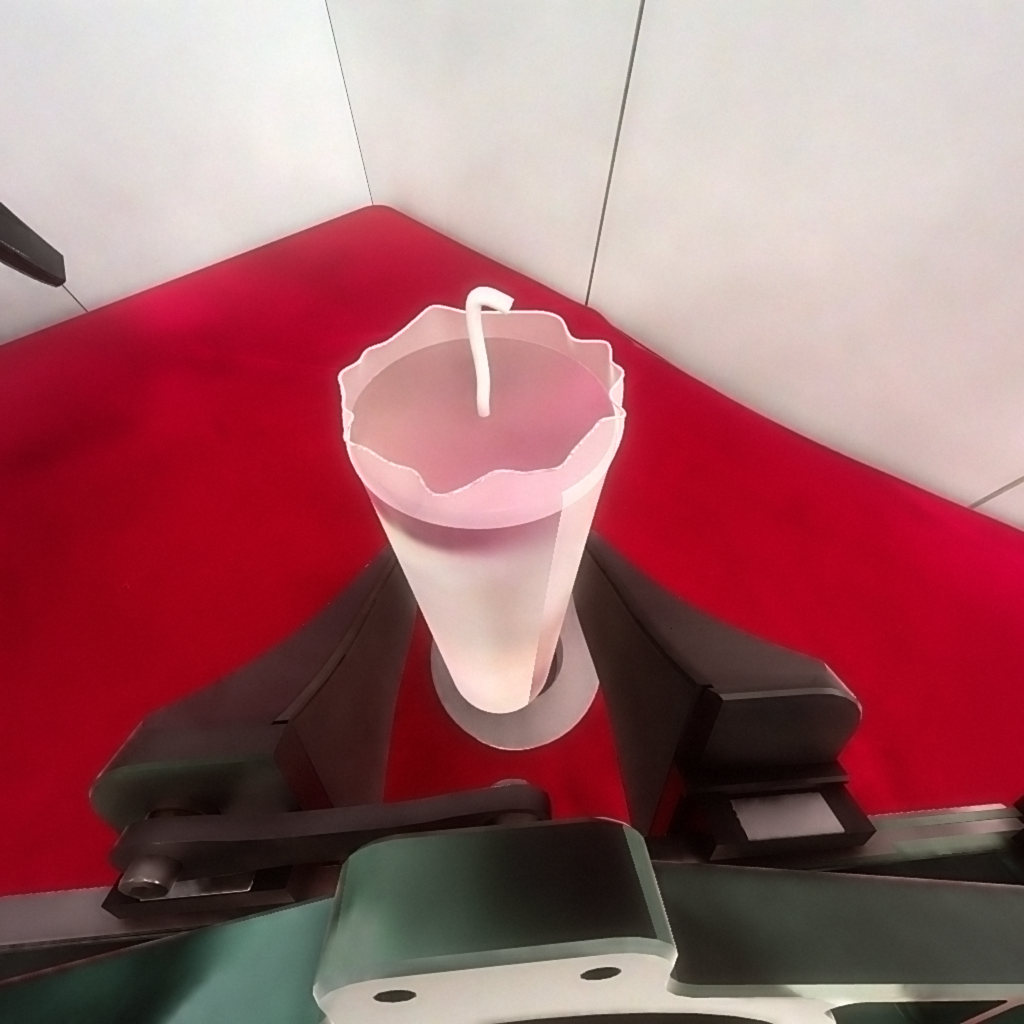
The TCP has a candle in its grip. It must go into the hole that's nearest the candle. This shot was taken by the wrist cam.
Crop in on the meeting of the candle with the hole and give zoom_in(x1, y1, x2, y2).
zoom_in(260, 390, 720, 850)
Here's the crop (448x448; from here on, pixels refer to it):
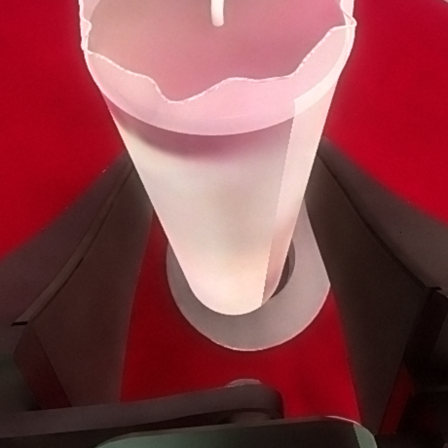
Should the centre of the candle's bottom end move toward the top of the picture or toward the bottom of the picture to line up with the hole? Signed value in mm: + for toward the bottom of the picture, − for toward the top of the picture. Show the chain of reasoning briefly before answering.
Lower end at (233, 262), hole at (249, 253)
Gap along the axis ≈ 11.5 mm
Pushed straight in, it lands at (233, 267)
Its miss has a component of 14.3 px toward the bottom of the picture
Scale that way ≈ 1.93 px/mm
Offset = 14.3 / 1.93 = 7.4 mm
=> -7.4
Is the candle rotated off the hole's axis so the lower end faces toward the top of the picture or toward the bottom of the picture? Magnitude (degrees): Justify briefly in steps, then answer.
Lower end at (233, 262)
50 mm back along its center line: (231, 226)
If it were straight, that would be at (233, 237)
The difference has a component of 10.4 px toward the top of the picture
At about 2.5 px/mm, that's 10.4 / 2.5 = 4.2 mm
Its upper end leans asin(4.2 / 50) = 5° that way, so its lower end points toward the bottom of the picture
=> Down, 5 deg
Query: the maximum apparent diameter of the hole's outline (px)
95 px
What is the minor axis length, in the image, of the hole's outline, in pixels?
90 px
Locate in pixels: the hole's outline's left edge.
(204, 252)
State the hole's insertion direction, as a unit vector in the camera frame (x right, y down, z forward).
[-0.02, 0.52, 0.85]
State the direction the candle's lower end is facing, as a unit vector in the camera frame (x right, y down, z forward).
[-0.01, 0.59, 0.81]
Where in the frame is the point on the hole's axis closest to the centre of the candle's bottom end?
(250, 247)
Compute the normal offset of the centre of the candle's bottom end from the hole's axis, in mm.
11.4 mm
